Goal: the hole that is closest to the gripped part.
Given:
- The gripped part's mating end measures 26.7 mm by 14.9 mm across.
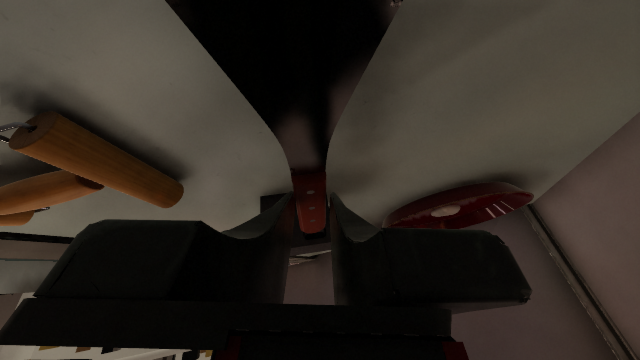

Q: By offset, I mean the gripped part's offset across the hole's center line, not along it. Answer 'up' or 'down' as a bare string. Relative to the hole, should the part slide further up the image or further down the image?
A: up

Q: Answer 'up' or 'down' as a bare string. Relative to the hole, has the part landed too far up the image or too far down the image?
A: down
